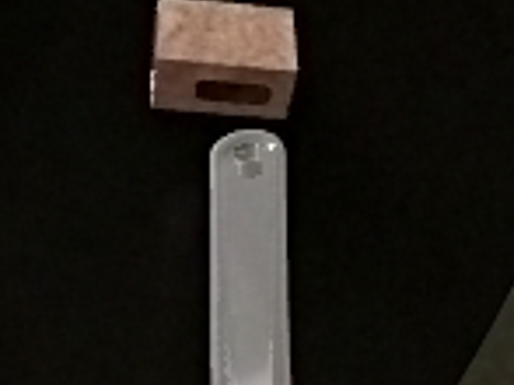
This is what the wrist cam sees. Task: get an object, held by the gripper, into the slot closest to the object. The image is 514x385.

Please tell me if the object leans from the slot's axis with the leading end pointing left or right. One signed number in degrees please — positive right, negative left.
0
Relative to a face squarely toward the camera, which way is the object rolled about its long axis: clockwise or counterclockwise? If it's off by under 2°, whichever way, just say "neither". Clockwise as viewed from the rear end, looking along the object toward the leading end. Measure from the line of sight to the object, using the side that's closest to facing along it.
Counterclockwise
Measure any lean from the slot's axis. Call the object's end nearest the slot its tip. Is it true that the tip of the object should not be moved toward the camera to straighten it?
No
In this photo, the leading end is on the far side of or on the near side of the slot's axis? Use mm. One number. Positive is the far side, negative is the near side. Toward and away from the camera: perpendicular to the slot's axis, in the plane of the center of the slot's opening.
0.2
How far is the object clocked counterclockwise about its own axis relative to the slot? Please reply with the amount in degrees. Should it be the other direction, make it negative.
16
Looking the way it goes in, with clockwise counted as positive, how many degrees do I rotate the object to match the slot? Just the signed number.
+16
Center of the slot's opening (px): (232, 92)
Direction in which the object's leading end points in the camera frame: [-0.07, -0.56, 0.83]
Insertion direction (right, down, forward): [-0.07, -0.66, 0.75]
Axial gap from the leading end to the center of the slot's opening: 18.0 mm
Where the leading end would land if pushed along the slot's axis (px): (246, 92)
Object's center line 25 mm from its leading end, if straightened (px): (249, 199)
